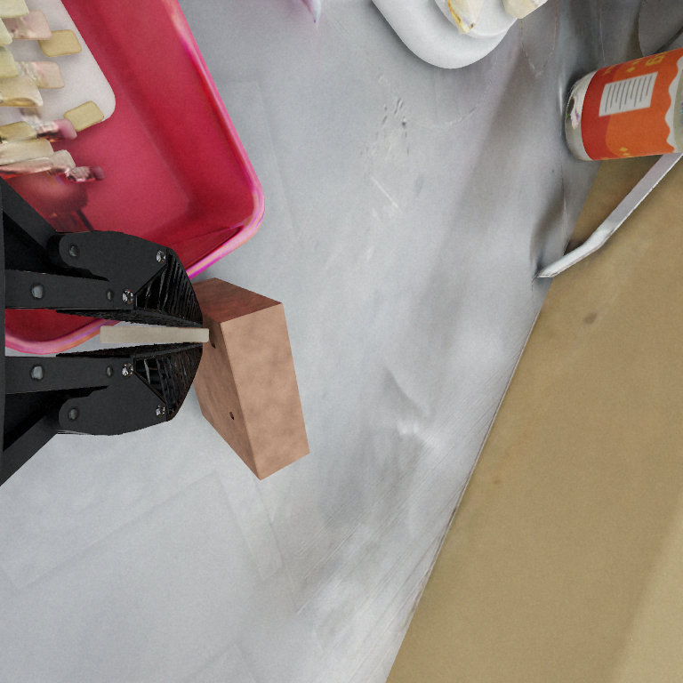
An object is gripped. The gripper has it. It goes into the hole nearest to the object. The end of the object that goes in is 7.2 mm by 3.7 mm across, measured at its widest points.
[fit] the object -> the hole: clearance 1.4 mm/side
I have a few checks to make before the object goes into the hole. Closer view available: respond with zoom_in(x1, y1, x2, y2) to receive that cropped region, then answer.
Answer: zoom_in(140, 290, 250, 400)
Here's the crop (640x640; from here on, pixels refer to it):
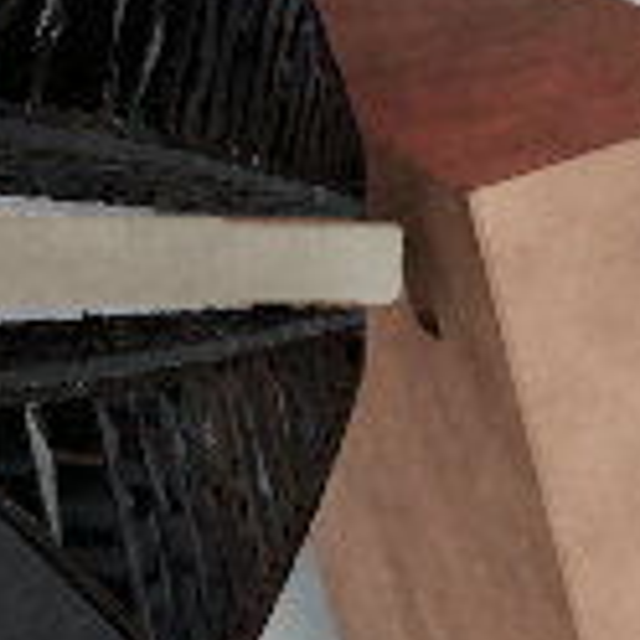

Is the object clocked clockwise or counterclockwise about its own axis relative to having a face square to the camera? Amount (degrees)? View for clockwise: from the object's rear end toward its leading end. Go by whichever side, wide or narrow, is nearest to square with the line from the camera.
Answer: Hard to tell from this view: somewhere between 9 degrees clockwise and 20 degrees counterclockwise. A closer look or another angle would help.

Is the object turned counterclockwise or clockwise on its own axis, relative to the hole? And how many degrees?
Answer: Unclear from this view: somewhere between 8 degrees clockwise and 21 degrees counterclockwise. I'd look again from closer, or from another side.

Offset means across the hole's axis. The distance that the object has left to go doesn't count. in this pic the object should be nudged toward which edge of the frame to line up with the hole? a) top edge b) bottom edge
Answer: b

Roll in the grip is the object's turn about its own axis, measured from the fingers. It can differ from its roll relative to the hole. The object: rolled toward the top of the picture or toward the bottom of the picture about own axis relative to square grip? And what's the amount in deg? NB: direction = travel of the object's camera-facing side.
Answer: Can't tell exactly from this view: somewhere between 2 degrees up and 27 degrees down. A closer look or another angle would help.

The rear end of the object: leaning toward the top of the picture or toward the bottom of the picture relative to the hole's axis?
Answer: Up

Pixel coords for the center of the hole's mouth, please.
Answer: (415, 281)

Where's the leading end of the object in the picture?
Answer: (397, 262)

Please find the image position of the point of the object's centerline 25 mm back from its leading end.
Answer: (78, 260)

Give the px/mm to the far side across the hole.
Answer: 3.1

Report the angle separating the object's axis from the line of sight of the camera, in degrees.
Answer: 75 degrees

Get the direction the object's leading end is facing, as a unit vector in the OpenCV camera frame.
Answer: [0.84, 0.00, 0.55]

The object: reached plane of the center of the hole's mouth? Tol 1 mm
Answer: Yes

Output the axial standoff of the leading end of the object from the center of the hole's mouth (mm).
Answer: 1 mm

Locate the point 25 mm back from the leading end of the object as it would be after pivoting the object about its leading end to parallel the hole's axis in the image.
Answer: (97, 363)

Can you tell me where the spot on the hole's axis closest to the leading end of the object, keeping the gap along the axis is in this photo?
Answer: (406, 284)

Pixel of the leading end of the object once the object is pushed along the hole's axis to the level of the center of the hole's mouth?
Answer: (407, 259)
